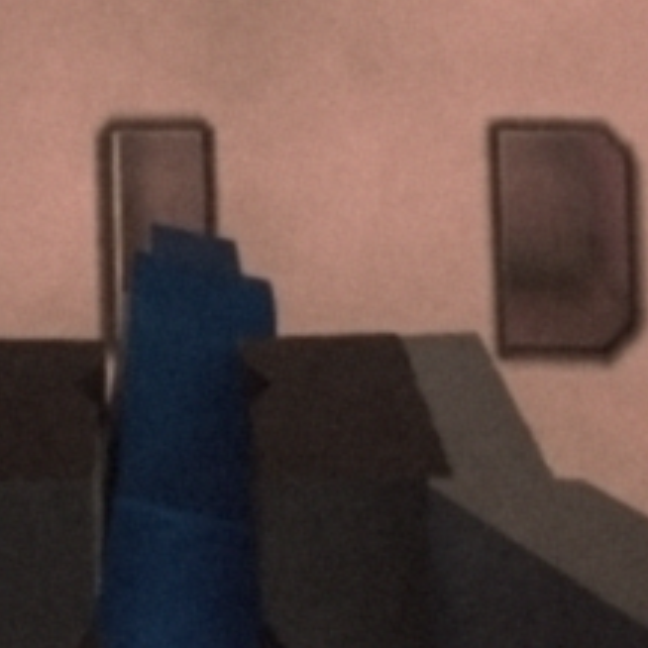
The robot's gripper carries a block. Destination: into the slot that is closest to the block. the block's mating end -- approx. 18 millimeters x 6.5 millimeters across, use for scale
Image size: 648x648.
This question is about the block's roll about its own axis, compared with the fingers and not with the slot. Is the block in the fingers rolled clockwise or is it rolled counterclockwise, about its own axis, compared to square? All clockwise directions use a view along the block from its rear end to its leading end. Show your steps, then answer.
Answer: Across its leading end, its midline runs from [130, 345] to [217, 361]
Square in the fingers, that would run from [129, 353] to [217, 352]
So it's rolled about 11° clockwise
Answer: Clockwise

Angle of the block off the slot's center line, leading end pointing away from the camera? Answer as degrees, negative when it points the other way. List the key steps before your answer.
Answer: Leading end at [173, 353]
20 mm back along its center line: [181, 530]
If it were straight, that would be at [172, 535]
The difference has a component of 5.3 px closer to the camera
At about 17.79 px/mm, that's 5.3 / 17.79 = 0.3 mm
Its rear end leans asin(0.3 / 20) = 1° that way, so its leading end points farther from the camera
Answer: 1

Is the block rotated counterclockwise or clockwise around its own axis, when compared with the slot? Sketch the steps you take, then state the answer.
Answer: Across its leading end, its midline runs from [130, 345] to [217, 361]
Matched to the slot, that would run from [129, 353] to [217, 352]
So it's rolled about 11° clockwise
Answer: Clockwise

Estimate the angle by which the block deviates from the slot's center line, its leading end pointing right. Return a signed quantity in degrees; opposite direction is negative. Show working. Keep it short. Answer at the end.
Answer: Leading end at [173, 353]
20 mm back along its center line: [181, 530]
If it were straight, that would be at [172, 535]
The difference has a component of 8.6 px right
At about 17.57 px/mm, that's 8.6 / 17.57 = 0.5 mm
Its rear end leans asin(0.5 / 20) = 1° that way, so its leading end points left
Answer: -1

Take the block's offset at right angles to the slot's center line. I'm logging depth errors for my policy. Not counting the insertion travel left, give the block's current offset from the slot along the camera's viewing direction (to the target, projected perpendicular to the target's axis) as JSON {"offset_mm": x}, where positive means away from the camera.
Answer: {"offset_mm": -3.3}

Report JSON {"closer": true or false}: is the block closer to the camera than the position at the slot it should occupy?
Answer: {"closer": true}
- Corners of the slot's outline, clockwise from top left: [111, 131], [203, 130], [209, 350], [116, 350]
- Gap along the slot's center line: 26.4 mm
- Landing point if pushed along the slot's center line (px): [174, 205]
